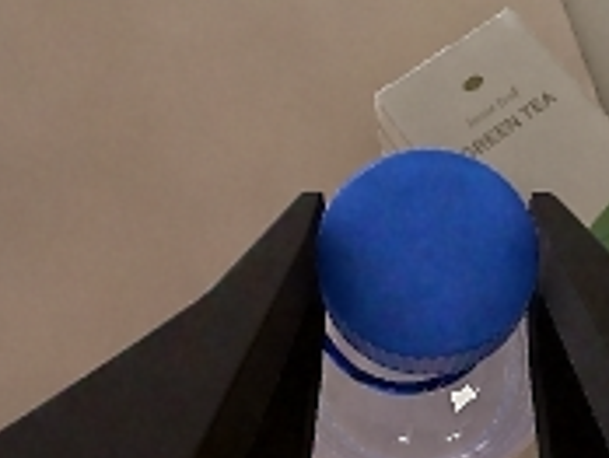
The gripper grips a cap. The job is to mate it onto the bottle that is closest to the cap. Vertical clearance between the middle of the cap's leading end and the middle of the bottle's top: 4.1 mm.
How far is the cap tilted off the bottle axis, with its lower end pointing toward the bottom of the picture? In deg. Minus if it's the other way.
+3.3

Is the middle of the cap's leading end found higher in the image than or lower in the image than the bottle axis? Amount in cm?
Higher, 0.17 cm

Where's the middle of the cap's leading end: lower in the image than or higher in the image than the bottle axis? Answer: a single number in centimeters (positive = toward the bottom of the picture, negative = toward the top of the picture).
-0.17
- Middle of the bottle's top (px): (405, 289)
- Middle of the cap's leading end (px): (426, 272)
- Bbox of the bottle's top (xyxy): [317, 207, 493, 375]
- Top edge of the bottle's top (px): (405, 205)
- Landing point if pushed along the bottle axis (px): (426, 278)
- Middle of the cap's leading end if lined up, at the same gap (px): (404, 285)
